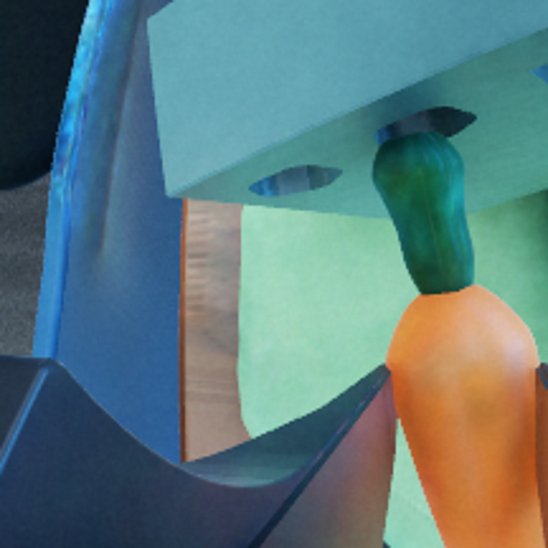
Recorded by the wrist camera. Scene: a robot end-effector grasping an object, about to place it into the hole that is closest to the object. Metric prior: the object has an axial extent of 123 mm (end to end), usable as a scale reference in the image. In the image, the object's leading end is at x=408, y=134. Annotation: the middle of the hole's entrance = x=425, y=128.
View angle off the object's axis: 85°
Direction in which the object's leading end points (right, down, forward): [-0.23, -0.97, -0.04]
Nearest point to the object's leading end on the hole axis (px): x=427, y=136
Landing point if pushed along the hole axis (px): x=406, y=126
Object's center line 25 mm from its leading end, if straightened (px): x=438, y=263

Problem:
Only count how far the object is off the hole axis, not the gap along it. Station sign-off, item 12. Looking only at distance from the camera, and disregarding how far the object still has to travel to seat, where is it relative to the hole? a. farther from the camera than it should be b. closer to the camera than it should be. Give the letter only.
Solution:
b

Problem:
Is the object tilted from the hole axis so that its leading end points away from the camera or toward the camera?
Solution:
Toward

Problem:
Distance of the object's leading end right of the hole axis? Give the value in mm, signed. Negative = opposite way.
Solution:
-3.5

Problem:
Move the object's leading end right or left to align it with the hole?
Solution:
Right
